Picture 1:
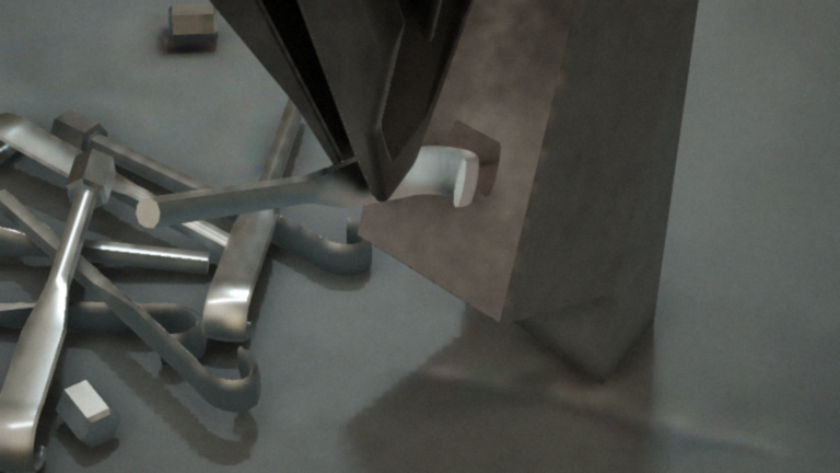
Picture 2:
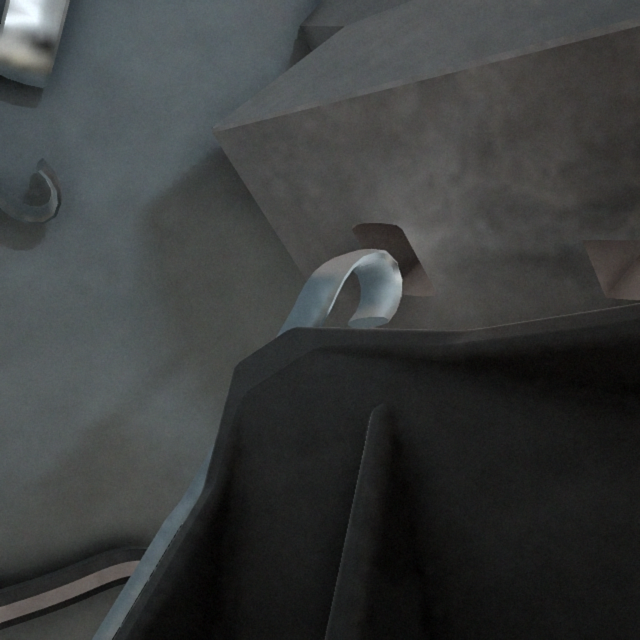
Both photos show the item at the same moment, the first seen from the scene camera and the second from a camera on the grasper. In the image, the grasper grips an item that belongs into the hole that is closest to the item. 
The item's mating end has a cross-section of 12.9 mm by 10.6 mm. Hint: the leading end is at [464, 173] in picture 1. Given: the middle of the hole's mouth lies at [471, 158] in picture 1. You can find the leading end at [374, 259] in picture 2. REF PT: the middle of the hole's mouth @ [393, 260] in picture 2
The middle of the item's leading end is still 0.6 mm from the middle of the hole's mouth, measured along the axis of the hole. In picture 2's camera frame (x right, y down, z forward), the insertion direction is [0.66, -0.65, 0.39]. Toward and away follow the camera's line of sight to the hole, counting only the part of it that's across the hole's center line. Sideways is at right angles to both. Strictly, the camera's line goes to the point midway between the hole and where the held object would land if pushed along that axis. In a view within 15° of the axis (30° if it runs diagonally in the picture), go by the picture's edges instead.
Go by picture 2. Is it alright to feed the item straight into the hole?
No. Swing the item's rear end 13° toward the top of the picture and 2° away from the viewer, pivoting on its leading end. Roll it 8° clockwise, as seen from its rear end. Shift the item 2.3 mm toward the bottom of the picture and 3.1 mm toward the viewer. Then slide it straight in.
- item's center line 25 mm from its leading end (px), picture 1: [401, 183]
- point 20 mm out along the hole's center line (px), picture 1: [405, 171]
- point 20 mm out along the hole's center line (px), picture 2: [312, 340]
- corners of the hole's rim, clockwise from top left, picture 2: [348, 223], [398, 222], [439, 298], [388, 293]
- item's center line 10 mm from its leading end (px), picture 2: [347, 305]
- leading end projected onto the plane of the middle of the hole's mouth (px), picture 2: [377, 257]
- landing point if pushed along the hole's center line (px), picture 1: [466, 173]
